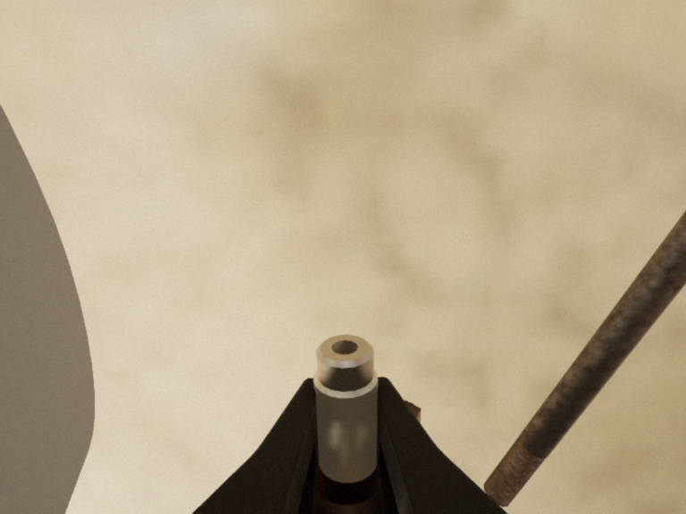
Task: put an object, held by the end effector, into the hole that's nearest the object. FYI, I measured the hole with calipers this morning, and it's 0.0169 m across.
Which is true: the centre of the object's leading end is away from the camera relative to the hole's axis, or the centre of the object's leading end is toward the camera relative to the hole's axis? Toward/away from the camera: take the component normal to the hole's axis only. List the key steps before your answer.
Leading end at [348, 464], hole at [346, 474]
Gap along the axis ≈ 1.2 mm
Pushed straight in, it lands at [348, 468]
Its miss has a component of 6.7 px away from the camera
Scale that way ≈ 3.26 px/mm
Offset = 6.7 / 3.26 = 2.1 mm
So: Away

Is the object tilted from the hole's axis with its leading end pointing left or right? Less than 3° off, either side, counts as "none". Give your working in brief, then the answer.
Leading end at [348, 464]
30 mm back along its center line: [345, 362]
If it were straight, that would be at [347, 362]
The difference has a component of 1.8 px left
At about 4.39 px/mm, that's 1.8 / 4.39 = 0.4 mm
Its rear end leans asin(0.4 / 30) = 1° that way, so its leading end points right
So: none
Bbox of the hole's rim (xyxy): [312, 448, 380, 505]
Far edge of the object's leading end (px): [347, 443]
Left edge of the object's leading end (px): [320, 464]
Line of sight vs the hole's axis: 43°
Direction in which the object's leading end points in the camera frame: [0.03, 0.94, 0.34]
